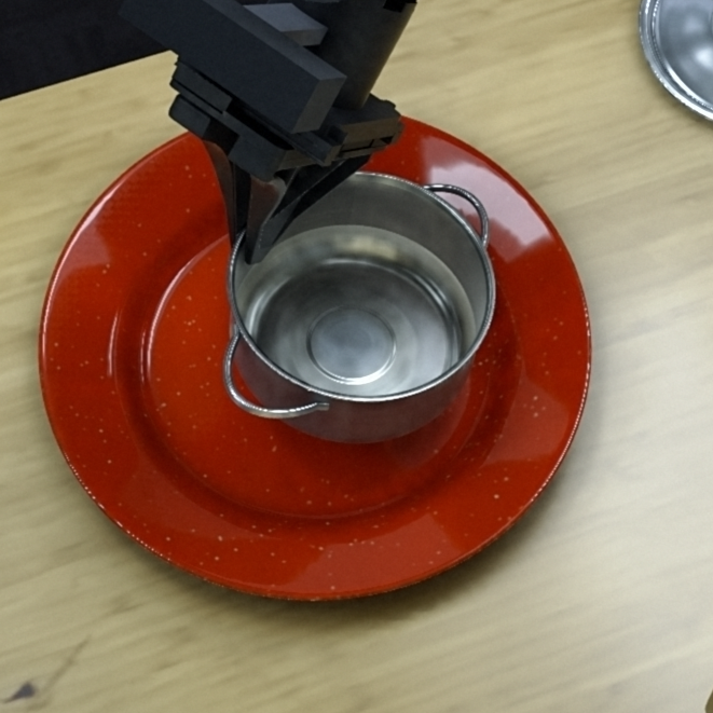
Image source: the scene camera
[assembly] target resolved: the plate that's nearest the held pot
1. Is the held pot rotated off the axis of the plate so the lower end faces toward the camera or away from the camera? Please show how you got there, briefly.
Lower end at (351, 344)
50 mm back along its center line: (361, 288)
If it were straight, that would be at (353, 296)
The difference has a component of 8.0 px away from the camera
At about 1.99 px/mm, that's 8.0 / 1.99 = 4.0 mm
Its upper end leans asin(4.0 / 50) = 5° that way, so its lower end points toward the camera
Answer: toward
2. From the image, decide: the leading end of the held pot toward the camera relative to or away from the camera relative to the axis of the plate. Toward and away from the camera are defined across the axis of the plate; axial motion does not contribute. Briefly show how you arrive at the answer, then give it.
Lower end at (351, 344), plate at (317, 336)
Gap along the axis ≈ 5.0 mm
Pushed straight in, it lands at (351, 349)
Its miss has a component of 12.0 px toward the camera
Scale that way ≈ 1.93 px/mm
Offset = 12.0 / 1.93 = 6.2 mm
Answer: toward
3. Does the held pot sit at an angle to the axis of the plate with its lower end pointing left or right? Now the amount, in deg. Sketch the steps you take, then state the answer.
Lower end at (351, 344)
50 mm back along its center line: (361, 288)
If it were straight, that would be at (353, 296)
The difference has a component of 7.9 px right
At about 2.23 px/mm, that's 7.9 / 2.23 = 3.5 mm
Its upper end leans asin(3.5 / 50) = 4° that way, so its lower end points left
Answer: 4 degrees left
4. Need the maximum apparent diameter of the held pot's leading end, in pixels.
215
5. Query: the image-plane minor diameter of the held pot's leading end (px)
184
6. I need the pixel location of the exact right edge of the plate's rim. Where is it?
(579, 341)
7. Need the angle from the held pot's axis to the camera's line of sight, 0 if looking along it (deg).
31
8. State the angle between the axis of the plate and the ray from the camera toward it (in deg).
26
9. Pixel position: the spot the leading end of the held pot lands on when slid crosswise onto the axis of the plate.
(317, 331)
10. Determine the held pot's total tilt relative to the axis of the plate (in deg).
6
